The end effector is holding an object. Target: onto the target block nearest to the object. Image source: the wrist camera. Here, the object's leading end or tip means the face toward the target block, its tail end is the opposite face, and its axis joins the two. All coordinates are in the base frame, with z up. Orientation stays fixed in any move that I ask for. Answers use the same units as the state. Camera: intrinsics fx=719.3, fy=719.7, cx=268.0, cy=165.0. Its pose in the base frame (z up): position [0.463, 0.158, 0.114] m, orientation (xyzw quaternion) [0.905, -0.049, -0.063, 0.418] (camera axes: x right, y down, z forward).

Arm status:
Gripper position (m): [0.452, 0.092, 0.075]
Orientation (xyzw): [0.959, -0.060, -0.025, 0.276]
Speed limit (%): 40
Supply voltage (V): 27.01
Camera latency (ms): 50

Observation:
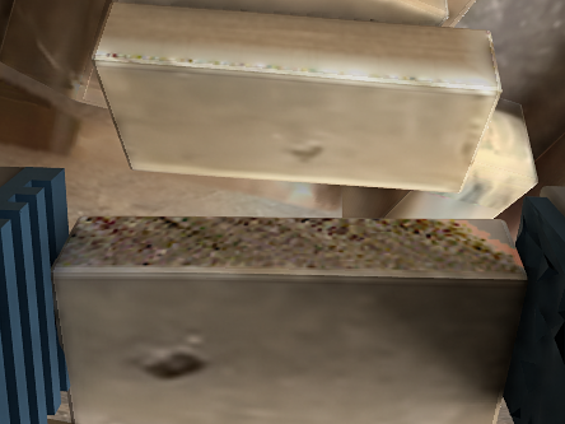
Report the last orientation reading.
[0.959, -0.060, -0.025, 0.276]
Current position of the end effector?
[0.452, 0.092, 0.075]
